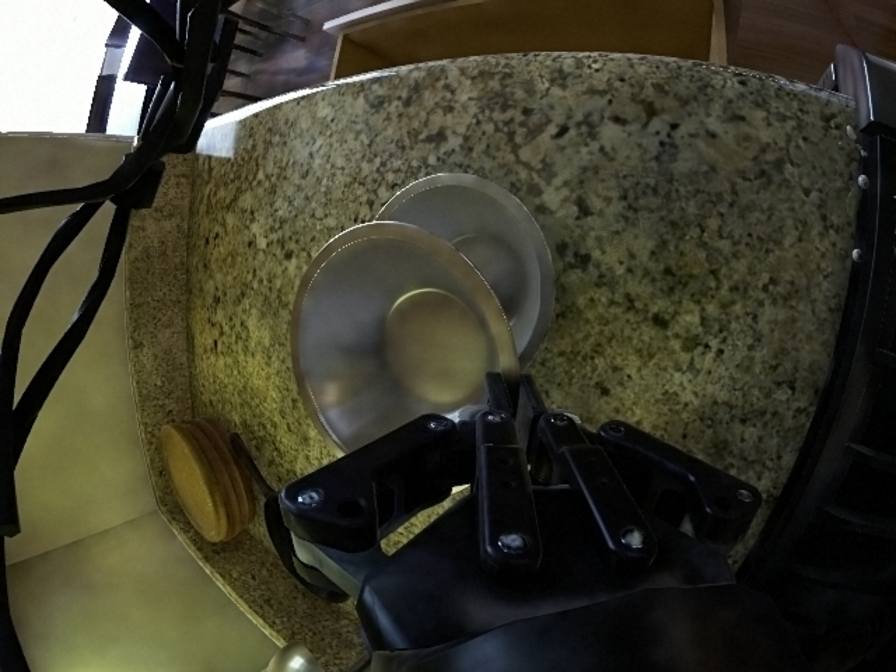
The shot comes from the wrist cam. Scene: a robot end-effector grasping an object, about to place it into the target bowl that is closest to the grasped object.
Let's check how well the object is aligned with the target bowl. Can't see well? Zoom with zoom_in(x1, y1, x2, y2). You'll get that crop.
zoom_in(140, 0, 670, 530)
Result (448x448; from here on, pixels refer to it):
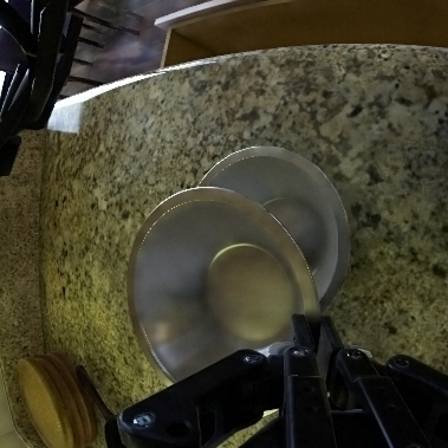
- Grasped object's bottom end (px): (247,295)
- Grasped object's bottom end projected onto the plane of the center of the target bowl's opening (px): (260,291)

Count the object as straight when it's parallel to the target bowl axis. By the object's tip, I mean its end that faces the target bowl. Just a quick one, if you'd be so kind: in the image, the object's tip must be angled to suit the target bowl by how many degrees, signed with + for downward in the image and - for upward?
+2°

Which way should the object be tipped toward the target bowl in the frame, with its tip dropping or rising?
dropping
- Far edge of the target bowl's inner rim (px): (190,258)
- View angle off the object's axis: 35 degrees
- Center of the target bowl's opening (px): (254,242)
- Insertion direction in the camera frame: [0.51, -0.15, 0.85]
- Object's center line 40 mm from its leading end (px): (211,308)
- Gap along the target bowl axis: 17 mm
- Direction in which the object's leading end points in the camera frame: [0.50, -0.17, 0.85]
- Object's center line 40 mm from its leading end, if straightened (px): (211,306)

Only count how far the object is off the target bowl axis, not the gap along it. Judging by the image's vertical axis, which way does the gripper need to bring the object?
Up

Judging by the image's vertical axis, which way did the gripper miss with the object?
Down
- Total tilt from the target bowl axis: 2 degrees
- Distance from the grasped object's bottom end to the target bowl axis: 35 mm
